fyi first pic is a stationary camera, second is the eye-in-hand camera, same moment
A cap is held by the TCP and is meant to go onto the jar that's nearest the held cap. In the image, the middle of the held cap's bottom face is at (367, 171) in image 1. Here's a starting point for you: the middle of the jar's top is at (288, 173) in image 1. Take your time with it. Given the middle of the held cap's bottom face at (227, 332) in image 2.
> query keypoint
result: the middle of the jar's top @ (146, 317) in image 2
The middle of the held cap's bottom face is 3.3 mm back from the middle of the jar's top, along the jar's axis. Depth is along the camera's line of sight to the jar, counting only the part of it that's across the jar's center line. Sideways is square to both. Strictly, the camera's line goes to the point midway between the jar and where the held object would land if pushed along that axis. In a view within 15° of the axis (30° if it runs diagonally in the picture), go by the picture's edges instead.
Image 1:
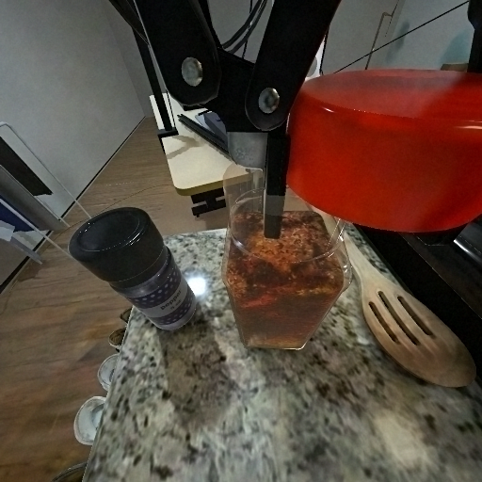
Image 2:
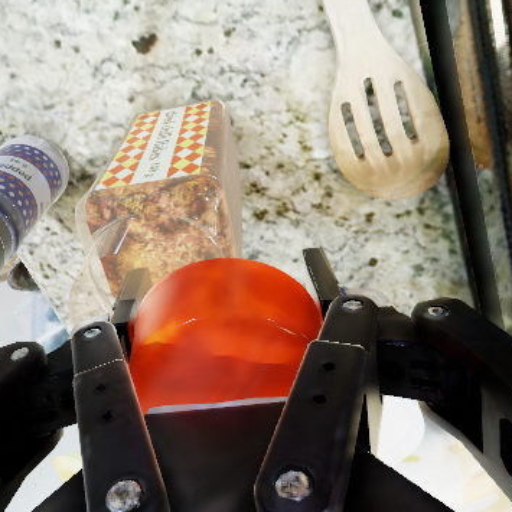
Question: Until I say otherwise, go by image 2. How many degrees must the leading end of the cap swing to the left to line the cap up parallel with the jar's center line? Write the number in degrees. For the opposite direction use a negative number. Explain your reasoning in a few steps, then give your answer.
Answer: Leading end at (227, 332)
20 mm back along its center line: (229, 387)
If it were straight, that would be at (227, 387)
The difference has a component of 1.8 px to the right
At about 3.71 px/mm, that's 1.8 / 3.71 = 0.5 mm
Its tail end leans asin(0.5 / 20) = 1° that way, so its leading end points to the left
So: -1
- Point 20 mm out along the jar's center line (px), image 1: (296, 110)
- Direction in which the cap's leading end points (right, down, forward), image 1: [0.05, 0.66, 0.75]
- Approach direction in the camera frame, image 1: [0.07, 0.67, 0.74]
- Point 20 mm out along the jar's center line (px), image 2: (135, 368)
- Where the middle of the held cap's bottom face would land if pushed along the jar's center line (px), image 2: (227, 324)
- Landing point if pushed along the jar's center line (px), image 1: (363, 180)
